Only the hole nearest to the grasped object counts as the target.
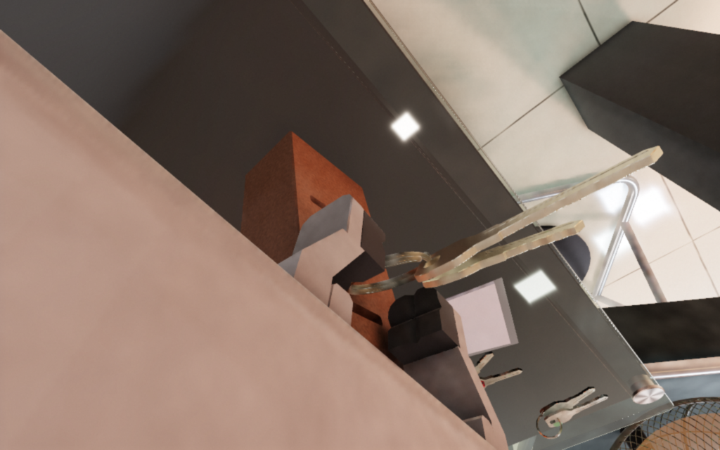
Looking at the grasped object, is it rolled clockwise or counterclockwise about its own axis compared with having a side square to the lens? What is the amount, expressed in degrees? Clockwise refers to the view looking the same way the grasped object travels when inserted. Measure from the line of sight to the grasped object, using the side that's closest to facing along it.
clockwise, 16°
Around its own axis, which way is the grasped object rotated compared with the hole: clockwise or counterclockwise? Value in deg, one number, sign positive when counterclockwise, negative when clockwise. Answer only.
21
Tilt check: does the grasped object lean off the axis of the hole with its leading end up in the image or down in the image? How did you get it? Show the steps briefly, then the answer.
Leading end at [351, 290]
50 mm back along its center line: [511, 218]
If it were straight, that would be at [493, 190]
The difference has a component of 33.2 px down in the image
At about 4.02 px/mm, that's 33.2 / 4.02 = 8.3 mm
Its back end leans asin(8.3 / 50) = 10° that way, so its leading end points up in the image
=> up
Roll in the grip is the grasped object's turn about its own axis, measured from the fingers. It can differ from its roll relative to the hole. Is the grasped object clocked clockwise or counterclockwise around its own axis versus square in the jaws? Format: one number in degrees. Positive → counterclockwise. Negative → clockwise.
34
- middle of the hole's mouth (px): [354, 307]
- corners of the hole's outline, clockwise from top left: [321, 285], [380, 316], [383, 326], [322, 297]
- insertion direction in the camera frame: [-0.73, 0.57, 0.36]
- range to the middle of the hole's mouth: 11.4 cm
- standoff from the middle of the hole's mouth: 2.3 mm
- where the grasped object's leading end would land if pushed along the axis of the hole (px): [345, 294]
